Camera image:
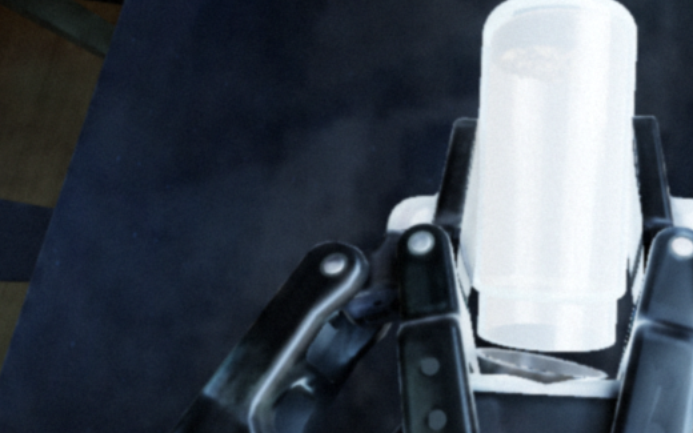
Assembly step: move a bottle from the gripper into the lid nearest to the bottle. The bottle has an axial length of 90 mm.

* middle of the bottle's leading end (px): (545, 335)
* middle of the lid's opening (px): (540, 362)
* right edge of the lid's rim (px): (603, 374)
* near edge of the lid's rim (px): (539, 370)
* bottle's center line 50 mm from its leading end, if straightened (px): (573, 165)
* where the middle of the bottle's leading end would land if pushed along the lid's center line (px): (539, 372)
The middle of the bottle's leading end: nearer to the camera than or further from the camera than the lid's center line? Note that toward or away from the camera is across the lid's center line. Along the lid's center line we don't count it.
nearer
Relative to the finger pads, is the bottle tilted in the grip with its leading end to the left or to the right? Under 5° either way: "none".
none
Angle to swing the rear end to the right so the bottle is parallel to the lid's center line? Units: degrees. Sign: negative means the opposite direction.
7
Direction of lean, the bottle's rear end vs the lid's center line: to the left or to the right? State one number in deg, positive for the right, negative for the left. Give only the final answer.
-7
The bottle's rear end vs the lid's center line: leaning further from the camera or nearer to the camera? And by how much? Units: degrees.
nearer, 8°
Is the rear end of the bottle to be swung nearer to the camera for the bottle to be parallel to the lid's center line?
no
